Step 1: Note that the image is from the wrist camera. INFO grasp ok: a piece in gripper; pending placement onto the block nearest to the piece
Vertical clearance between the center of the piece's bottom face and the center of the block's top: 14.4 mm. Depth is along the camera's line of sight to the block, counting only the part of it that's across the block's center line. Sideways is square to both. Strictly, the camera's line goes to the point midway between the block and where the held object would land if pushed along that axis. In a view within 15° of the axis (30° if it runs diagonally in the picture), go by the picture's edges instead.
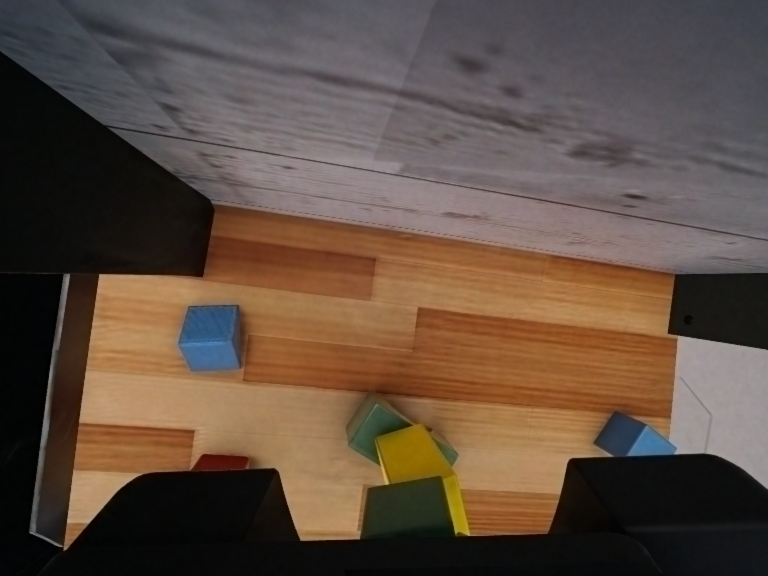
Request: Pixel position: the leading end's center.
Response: [410, 517]
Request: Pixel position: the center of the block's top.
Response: [432, 516]
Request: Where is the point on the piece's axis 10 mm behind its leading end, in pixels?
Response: [412, 534]
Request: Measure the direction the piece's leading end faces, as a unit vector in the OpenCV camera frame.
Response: [0.03, -0.02, 1.00]
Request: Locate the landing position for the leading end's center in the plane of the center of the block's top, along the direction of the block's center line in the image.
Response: [403, 496]
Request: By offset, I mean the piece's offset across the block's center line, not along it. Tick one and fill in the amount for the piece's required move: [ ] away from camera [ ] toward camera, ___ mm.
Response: Away from camera, 13.5 mm
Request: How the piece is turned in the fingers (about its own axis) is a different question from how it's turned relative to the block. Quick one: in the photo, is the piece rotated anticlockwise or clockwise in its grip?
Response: It's rotated anticlockwise in its grip.
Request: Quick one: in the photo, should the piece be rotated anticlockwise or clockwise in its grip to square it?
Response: It should be rotated clockwise in its grip.
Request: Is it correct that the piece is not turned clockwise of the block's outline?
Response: No
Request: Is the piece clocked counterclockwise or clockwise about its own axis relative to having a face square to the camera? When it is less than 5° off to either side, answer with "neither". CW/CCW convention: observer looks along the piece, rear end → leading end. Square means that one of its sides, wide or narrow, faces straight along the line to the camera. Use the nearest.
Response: counterclockwise
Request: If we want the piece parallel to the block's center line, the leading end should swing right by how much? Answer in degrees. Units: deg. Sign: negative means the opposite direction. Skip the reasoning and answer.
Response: -10
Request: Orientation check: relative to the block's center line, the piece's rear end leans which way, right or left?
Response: left
